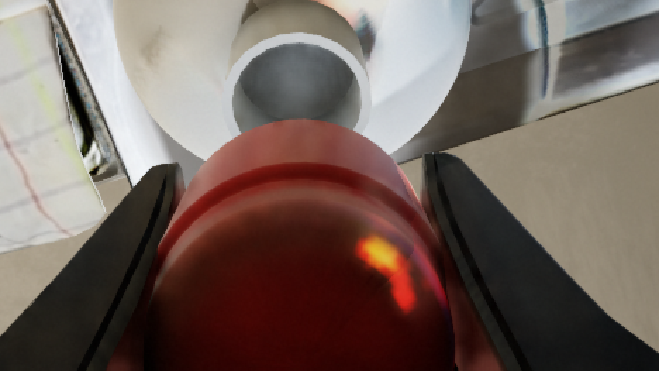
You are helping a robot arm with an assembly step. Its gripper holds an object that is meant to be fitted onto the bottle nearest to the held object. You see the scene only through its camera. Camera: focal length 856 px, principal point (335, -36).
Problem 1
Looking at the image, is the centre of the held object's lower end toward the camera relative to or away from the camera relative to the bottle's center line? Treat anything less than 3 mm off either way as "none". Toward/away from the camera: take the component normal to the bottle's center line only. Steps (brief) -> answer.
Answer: Leading end at (300, 239), bottle at (297, 103)
Gap along the axis ≈ 32.7 mm
Pushed straight on, it lands at (296, 114)
Its miss has a component of 10.8 px away from the camera
Scale that way ≈ 6.13 px/mm
Offset = 10.8 / 6.13 = 1.8 mm
Final answer: none
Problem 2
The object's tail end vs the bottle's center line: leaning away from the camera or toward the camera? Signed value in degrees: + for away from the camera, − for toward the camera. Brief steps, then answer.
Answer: If it were straight, the object would be seen about 33° from end-on
It's seen about 18° from end-on
Its tail end leans 33 - 18 = 15° toward the camera, so its leading end points away from the camera
Final answer: -15
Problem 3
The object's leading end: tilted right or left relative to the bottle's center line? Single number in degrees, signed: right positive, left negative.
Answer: 0
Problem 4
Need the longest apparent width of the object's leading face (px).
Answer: 248 px
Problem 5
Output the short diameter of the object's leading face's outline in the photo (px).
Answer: 243 px
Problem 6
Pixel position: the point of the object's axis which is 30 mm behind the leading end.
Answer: (300, 366)
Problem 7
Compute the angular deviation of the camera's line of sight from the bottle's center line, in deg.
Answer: 25°
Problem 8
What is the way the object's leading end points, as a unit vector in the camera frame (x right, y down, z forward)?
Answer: [-0.04, -0.01, 1.00]
